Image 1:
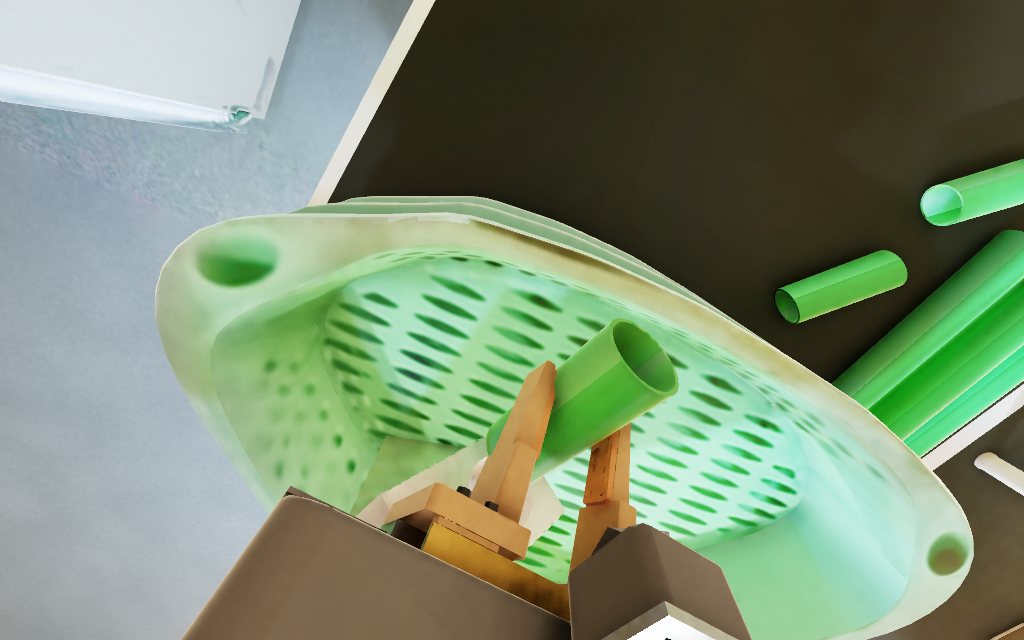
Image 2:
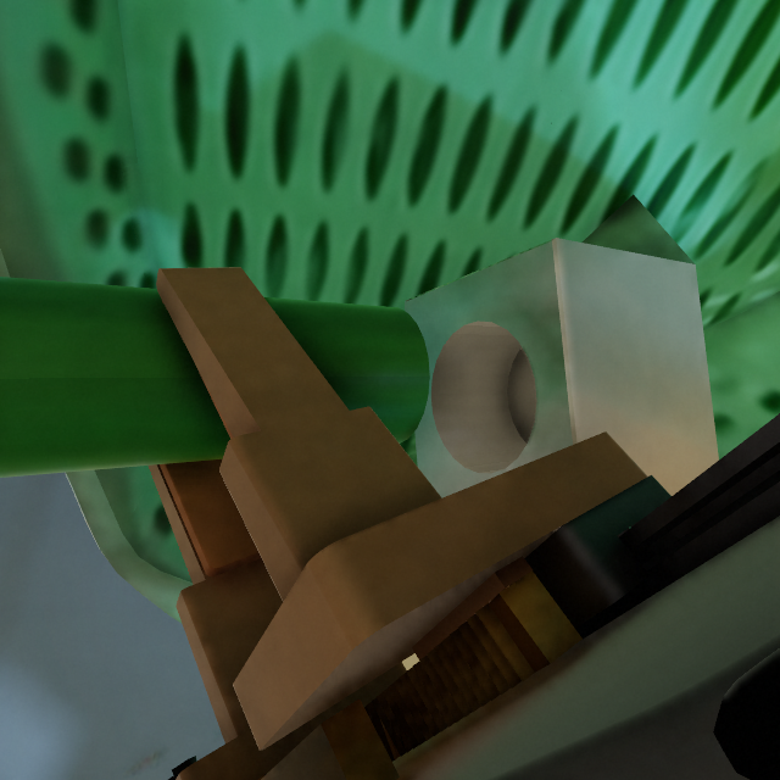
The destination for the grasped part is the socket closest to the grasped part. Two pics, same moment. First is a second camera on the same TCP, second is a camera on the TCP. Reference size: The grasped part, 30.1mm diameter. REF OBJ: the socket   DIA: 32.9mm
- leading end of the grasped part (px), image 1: (515, 450)
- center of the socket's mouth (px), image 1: (501, 492)
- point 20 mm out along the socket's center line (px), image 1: (527, 476)
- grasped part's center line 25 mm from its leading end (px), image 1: (550, 424)
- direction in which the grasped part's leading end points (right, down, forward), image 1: [-0.55, 0.60, 0.58]
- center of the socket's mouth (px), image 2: (477, 397)
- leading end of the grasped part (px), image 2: (388, 376)
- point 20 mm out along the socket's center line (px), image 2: (402, 400)
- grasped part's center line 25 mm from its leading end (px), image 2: (281, 376)
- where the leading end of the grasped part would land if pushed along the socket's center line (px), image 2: (442, 375)
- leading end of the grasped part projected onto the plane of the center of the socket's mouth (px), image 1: (497, 462)
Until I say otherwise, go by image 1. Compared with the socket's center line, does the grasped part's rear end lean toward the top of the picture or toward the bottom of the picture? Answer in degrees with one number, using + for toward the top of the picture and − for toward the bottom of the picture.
+1
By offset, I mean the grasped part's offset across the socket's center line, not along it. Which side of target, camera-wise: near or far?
Far.
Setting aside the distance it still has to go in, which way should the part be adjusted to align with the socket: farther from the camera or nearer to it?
Nearer
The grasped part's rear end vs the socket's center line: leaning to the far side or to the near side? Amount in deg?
far side, 1 deg
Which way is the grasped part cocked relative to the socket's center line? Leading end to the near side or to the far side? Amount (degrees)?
near side, 1 deg
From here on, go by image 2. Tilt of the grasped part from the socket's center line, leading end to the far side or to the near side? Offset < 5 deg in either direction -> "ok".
ok
